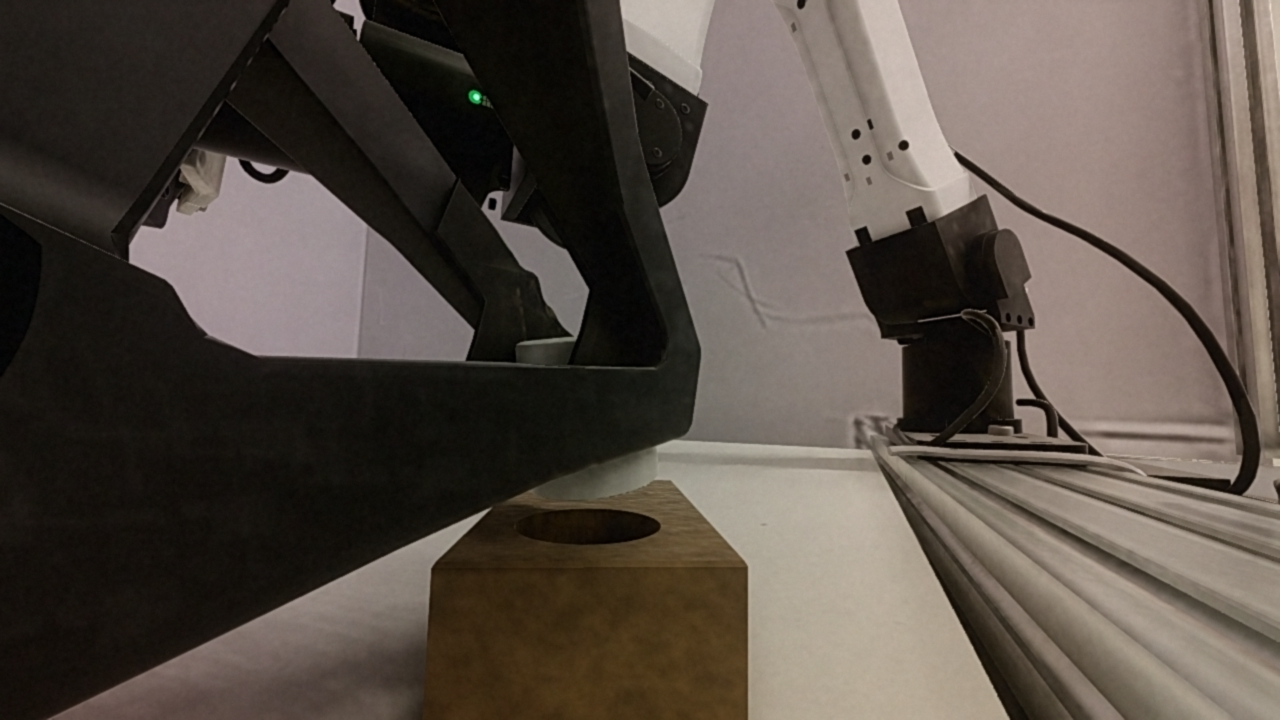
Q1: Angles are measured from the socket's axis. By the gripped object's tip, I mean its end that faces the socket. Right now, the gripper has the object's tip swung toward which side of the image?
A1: Right

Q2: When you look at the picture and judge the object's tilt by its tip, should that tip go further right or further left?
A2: The tip should go further left.

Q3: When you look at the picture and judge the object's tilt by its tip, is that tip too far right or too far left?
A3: The tip is too far right.

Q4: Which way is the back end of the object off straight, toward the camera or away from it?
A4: Toward the camera, by 9°.

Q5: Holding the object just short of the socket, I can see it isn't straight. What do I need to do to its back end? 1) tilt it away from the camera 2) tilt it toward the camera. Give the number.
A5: 1
